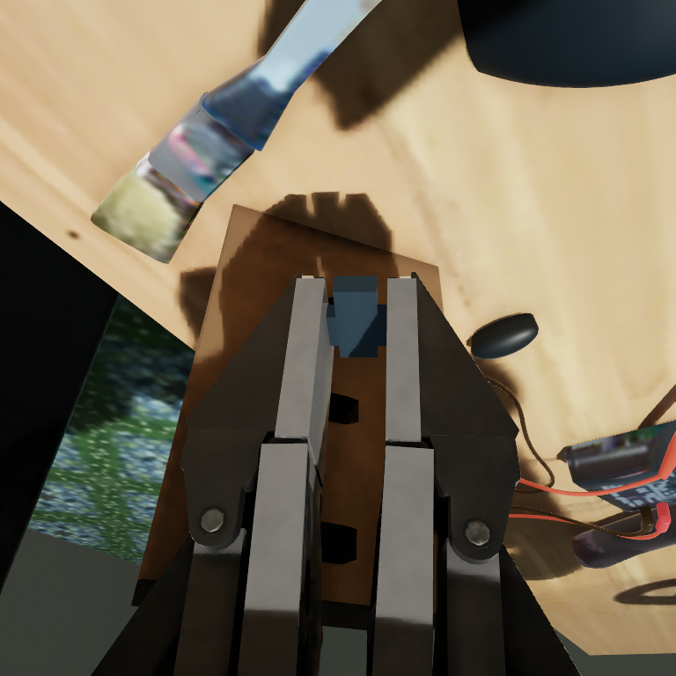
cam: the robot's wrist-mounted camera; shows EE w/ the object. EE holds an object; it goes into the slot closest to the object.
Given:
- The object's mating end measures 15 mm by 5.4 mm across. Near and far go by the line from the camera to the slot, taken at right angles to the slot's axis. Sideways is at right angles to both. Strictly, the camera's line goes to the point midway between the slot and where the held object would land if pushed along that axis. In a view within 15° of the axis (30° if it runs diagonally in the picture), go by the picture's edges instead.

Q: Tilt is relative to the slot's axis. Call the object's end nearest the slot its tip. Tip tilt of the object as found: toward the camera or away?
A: As found, the tip is tilted 13° away from the camera.
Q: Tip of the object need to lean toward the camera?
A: Yes
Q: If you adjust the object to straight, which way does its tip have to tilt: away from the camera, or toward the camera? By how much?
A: Toward the camera, 13 degrees
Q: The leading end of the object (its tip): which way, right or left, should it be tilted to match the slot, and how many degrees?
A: Left, 21°
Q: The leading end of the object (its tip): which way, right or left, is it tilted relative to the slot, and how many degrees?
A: Right, 21°
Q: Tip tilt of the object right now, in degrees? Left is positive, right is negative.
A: -21°
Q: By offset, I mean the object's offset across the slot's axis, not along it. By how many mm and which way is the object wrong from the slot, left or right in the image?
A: 2 mm left
